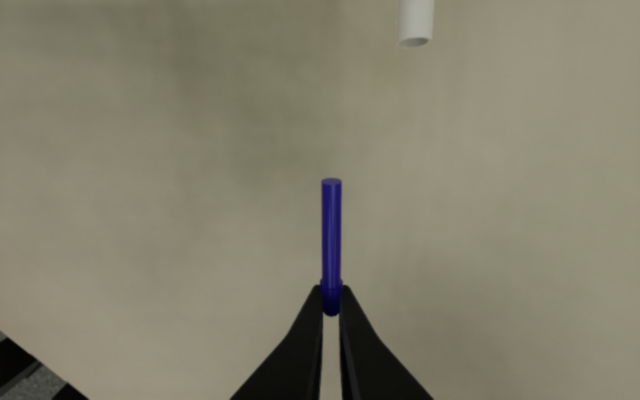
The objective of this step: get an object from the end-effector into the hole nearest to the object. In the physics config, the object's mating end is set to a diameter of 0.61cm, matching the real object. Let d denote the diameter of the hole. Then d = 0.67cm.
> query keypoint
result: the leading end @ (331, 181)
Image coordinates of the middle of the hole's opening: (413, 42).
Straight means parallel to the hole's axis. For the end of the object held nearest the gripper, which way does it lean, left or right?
left
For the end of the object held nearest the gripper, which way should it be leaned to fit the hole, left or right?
right
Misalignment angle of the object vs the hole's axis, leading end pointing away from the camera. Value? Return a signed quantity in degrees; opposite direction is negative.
-11
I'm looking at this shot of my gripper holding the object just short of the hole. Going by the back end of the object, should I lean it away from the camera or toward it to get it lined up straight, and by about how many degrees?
Toward the camera, 11°
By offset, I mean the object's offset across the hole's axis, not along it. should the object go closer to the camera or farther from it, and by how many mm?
closer to the camera, 5 mm
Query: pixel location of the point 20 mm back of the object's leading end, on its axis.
(331, 240)
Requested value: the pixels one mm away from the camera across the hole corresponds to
1.5
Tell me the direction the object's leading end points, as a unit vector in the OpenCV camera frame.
[-0.02, -0.92, -0.40]
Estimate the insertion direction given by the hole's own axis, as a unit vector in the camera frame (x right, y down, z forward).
[-0.02, -0.98, -0.21]
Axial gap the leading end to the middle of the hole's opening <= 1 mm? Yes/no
No
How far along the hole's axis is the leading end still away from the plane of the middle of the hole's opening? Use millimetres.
34 mm
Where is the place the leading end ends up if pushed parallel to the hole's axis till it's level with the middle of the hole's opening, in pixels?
(330, 54)
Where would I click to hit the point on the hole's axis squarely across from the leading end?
(406, 184)
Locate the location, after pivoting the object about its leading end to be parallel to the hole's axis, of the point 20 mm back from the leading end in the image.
(332, 246)
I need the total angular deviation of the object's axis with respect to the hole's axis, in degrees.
11
